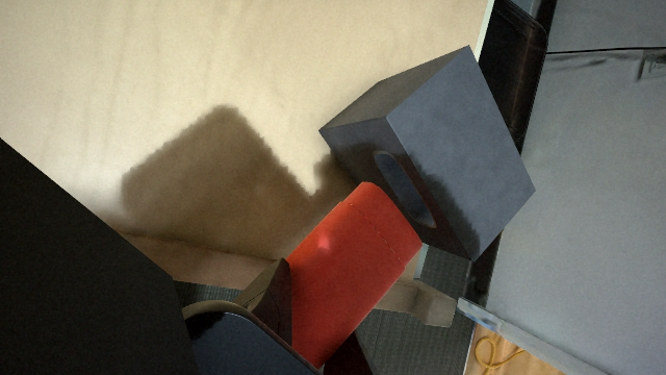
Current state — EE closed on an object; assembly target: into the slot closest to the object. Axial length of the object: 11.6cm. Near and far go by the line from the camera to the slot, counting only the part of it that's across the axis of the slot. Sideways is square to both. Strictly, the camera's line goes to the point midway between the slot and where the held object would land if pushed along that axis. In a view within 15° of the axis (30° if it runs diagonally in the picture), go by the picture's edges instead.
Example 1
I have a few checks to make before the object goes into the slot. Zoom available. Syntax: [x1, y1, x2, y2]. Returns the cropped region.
[220, 85, 510, 375]
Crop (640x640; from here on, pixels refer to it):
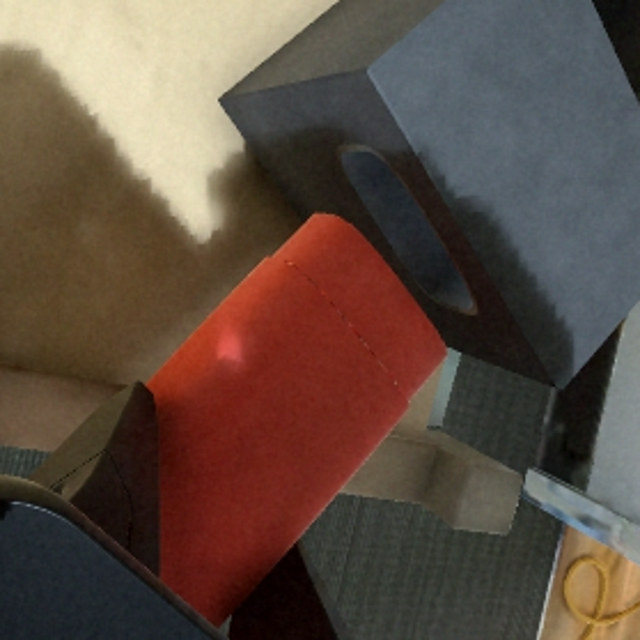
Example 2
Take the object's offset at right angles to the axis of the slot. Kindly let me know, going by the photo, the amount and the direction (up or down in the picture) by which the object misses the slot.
Down, 4.2 mm
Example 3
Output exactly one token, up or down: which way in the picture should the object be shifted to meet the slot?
up
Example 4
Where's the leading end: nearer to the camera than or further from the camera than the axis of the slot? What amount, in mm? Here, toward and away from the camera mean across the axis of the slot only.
nearer, 1.6 mm
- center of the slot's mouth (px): (406, 232)
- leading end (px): (382, 285)
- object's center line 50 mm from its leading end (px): (210, 475)
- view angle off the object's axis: 71.1 degrees
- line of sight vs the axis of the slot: 66.0 degrees
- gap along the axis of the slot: 12.8 mm
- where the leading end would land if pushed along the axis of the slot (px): (423, 244)
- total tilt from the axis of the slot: 3.1 degrees
